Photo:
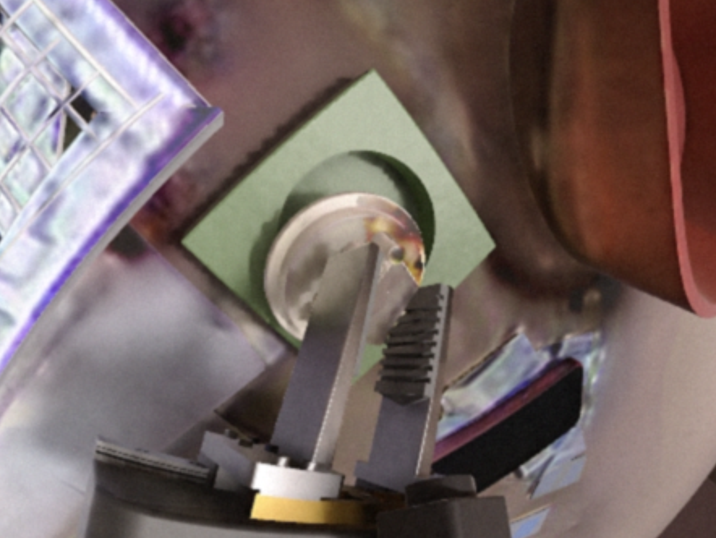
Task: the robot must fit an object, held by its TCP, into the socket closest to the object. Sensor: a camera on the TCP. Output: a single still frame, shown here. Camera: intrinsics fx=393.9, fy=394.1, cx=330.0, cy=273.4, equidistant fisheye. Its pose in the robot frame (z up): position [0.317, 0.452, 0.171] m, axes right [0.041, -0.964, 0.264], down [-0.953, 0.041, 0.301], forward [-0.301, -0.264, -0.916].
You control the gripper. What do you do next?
Swing the object's tail end 3 degrees to the left and 8 degrees toward the top of the picture, pivoting on its leading end. Move the object 9 mm to the right and 13 mm toward the top of the picture. Then guide it straight in.
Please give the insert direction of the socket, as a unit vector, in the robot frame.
[0.00, 0.00, -1.00]
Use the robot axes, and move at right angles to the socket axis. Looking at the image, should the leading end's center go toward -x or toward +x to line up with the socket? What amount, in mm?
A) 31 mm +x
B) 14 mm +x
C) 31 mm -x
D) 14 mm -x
B
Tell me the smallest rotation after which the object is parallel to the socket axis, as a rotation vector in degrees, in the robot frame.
[-3, 8, 0]
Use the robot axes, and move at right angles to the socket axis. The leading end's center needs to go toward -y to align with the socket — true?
Yes
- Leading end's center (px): (346, 272)
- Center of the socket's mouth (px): (361, 235)
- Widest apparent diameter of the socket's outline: 167 px
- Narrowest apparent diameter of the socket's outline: 154 px
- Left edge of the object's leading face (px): (263, 281)
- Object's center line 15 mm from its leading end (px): (360, 289)
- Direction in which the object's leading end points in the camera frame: [-0.31, -0.42, 0.85]
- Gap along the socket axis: 7 mm
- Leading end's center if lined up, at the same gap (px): (367, 239)
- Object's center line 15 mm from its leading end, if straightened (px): (359, 284)
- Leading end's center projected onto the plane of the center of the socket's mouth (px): (341, 267)
